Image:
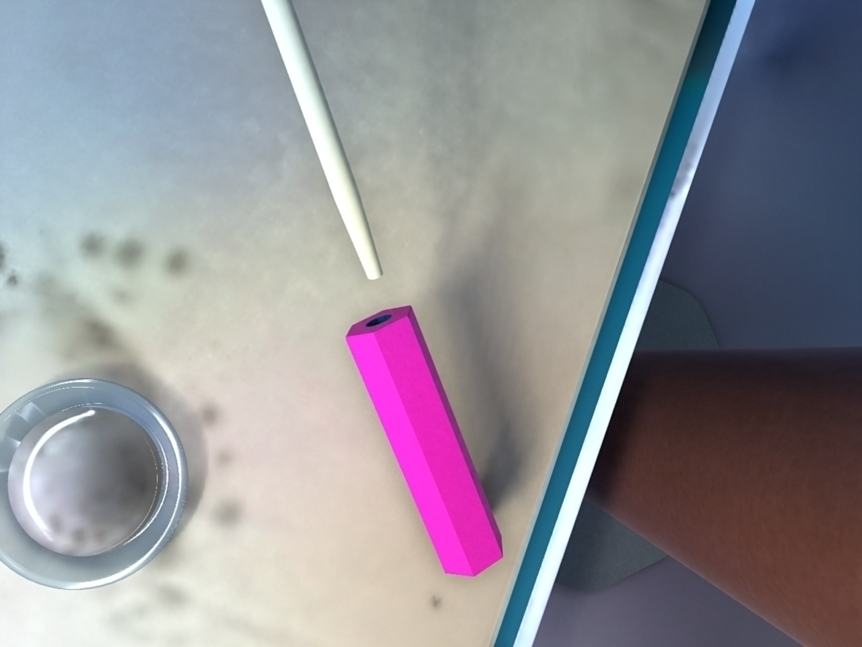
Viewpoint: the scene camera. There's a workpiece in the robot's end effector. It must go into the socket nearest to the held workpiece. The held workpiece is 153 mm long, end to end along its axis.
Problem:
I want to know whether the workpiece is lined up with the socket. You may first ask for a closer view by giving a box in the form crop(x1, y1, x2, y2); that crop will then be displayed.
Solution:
crop(250, 160, 470, 380)
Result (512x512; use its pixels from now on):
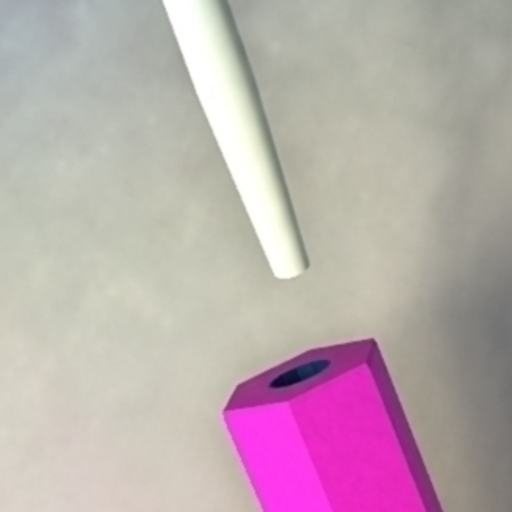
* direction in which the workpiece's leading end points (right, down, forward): [0.27, 0.82, 0.50]
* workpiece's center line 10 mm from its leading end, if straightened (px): [250, 166]
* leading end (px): [293, 272]
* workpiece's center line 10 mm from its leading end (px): [257, 171]
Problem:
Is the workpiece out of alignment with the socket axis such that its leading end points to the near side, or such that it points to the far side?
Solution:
far side
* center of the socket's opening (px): [299, 374]
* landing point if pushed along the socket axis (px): [331, 366]
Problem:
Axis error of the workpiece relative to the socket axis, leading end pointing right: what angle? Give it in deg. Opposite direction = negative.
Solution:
-2
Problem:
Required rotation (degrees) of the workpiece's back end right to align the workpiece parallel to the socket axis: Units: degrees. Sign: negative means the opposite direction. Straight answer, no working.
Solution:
-2
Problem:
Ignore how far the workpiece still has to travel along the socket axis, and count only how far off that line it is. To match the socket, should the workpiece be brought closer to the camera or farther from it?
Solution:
Farther
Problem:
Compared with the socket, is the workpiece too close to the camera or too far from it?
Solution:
Too close
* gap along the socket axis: 9 mm
